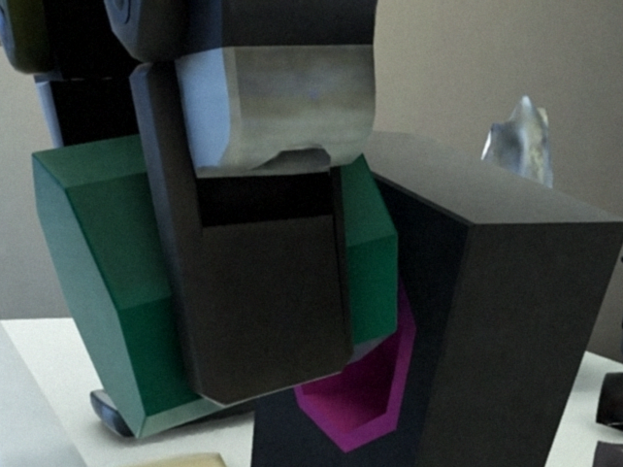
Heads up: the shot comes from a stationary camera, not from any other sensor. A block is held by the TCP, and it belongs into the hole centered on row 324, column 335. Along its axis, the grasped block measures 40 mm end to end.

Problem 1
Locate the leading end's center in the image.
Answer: (333,240)
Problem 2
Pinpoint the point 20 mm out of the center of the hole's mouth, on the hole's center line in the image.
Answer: (241,334)
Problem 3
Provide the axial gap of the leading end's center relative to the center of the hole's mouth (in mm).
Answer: 10.3 mm
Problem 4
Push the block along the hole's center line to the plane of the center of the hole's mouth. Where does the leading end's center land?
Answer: (384,238)
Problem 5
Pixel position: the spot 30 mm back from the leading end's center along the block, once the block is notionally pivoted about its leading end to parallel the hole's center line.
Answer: (150,245)
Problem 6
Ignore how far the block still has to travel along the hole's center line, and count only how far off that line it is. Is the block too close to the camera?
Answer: Yes.
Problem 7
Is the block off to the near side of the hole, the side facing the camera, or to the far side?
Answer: near
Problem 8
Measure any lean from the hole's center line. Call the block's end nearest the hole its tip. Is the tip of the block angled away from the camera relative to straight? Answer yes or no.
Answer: no
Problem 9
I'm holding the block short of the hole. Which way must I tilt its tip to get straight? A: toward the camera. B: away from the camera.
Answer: B
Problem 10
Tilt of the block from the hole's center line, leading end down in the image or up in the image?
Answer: Up
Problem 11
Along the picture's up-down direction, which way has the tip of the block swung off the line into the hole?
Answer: Upward
